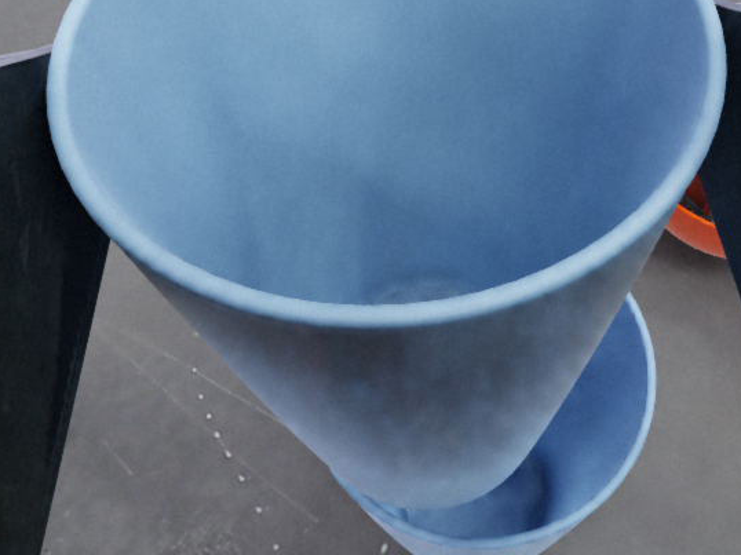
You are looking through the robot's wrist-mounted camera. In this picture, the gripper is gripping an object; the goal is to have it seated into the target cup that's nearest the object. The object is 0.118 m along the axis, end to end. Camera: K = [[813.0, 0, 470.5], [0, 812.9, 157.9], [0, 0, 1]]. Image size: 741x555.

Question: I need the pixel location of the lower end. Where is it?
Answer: (427, 387)
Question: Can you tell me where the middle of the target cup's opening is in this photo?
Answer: (479, 356)
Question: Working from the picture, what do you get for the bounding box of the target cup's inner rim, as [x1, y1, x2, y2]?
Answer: [310, 216, 647, 537]
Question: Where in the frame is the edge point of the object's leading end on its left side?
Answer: (310, 390)
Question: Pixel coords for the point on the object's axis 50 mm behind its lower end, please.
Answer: (418, 287)
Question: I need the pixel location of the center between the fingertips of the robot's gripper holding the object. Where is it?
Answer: (392, 6)
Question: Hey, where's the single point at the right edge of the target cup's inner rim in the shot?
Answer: (646, 352)
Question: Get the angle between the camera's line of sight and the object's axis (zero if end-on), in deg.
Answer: 21°
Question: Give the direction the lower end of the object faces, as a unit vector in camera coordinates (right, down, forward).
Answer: [-0.01, 0.60, 0.80]
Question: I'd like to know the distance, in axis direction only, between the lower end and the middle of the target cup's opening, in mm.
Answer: 1.7 mm
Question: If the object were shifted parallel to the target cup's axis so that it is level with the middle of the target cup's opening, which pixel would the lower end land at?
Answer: (428, 389)
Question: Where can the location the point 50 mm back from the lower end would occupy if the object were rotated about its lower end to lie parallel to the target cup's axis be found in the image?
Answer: (418, 287)
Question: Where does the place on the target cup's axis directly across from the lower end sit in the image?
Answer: (479, 353)
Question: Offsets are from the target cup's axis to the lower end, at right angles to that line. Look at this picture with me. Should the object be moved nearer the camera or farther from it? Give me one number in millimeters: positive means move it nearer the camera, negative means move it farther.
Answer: -8.0 mm
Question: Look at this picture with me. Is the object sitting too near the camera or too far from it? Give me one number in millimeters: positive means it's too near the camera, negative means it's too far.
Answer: +8.0 mm
